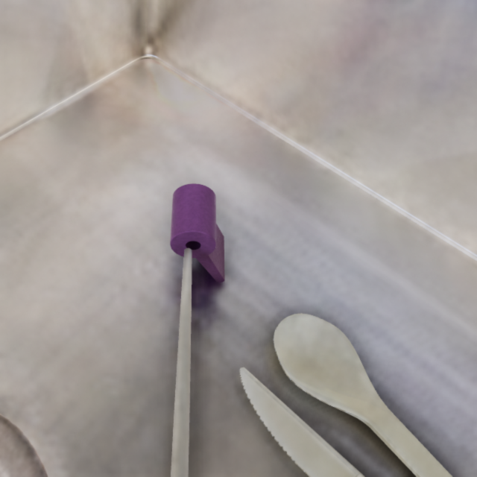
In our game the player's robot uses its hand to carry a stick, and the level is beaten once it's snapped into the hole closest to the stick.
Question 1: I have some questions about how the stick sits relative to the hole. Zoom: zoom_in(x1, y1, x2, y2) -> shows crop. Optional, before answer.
zoom_in(130, 230, 230, 330)
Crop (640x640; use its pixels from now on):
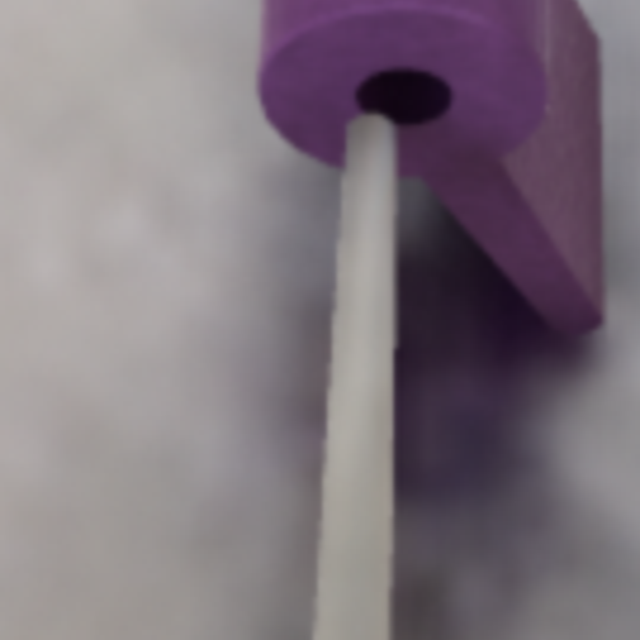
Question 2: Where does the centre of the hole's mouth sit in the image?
(404, 97)
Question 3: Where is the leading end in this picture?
(371, 123)
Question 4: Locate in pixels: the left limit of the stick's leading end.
(347, 122)
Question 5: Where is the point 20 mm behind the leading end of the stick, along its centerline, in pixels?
(363, 347)
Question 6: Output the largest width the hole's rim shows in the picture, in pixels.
97
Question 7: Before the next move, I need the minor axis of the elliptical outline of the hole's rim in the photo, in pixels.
56
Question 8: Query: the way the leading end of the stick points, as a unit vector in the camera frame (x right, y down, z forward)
[-0.03, -0.75, 0.66]
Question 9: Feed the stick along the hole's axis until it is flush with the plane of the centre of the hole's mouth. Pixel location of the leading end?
(371, 111)
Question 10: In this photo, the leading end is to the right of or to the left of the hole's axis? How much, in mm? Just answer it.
2.3 mm left
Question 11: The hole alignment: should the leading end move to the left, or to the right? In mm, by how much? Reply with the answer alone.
2.3 mm right
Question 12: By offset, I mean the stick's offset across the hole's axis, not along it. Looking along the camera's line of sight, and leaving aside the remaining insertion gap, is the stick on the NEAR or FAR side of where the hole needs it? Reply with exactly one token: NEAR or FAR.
FAR
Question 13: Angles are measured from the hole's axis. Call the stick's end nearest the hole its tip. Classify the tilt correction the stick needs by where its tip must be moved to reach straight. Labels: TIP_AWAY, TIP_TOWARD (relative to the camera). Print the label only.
TIP_TOWARD
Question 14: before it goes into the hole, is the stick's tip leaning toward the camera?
no
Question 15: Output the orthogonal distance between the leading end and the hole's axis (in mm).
3.0
